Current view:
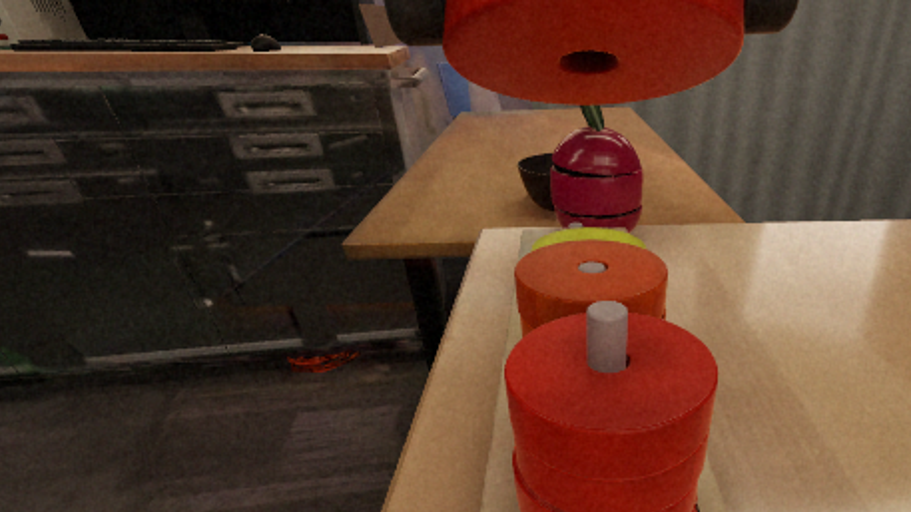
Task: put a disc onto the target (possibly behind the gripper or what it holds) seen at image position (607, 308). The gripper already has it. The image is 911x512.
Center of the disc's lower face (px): (594, 63)
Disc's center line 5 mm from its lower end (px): (592, 20)
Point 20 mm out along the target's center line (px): (608, 182)
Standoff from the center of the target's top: 34.4 mm
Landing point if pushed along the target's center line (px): (594, 303)
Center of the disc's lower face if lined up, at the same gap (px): (610, 64)
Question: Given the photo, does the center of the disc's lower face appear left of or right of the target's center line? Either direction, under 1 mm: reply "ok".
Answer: Left
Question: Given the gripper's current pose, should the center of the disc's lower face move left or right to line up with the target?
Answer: Right
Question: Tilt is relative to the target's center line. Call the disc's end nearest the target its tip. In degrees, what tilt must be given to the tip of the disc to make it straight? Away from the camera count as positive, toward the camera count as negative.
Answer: +22°
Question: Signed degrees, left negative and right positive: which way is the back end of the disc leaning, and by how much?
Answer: -2°
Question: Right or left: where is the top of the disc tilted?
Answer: left
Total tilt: 22°
